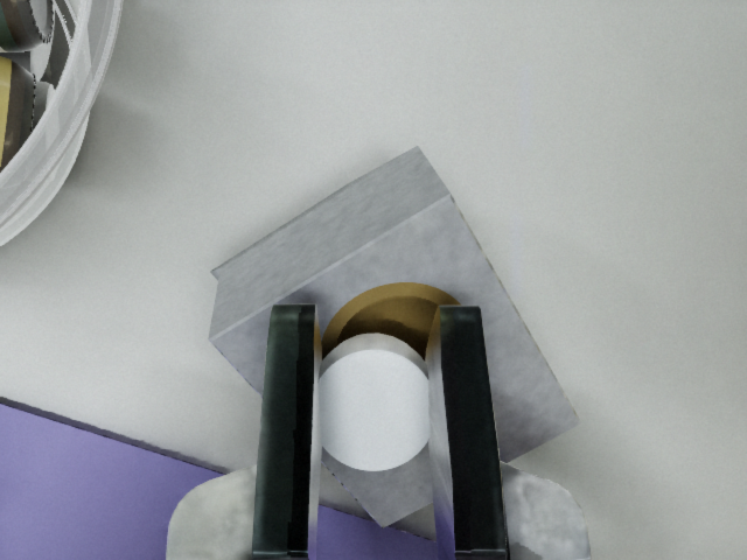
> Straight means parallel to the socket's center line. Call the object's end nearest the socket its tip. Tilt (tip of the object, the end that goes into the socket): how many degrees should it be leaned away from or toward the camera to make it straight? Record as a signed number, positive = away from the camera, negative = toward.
-21.5°

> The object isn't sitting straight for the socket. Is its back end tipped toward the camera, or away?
Toward

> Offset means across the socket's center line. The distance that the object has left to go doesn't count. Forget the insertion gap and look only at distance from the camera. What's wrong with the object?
Too far from the camera.

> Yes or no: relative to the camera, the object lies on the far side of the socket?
Yes

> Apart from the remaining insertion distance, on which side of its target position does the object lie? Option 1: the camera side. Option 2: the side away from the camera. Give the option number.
2

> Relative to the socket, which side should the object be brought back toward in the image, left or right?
Right

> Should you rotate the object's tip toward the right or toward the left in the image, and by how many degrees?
Toward the left, 2.4°

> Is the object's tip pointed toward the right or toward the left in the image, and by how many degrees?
Toward the right, 2.4°
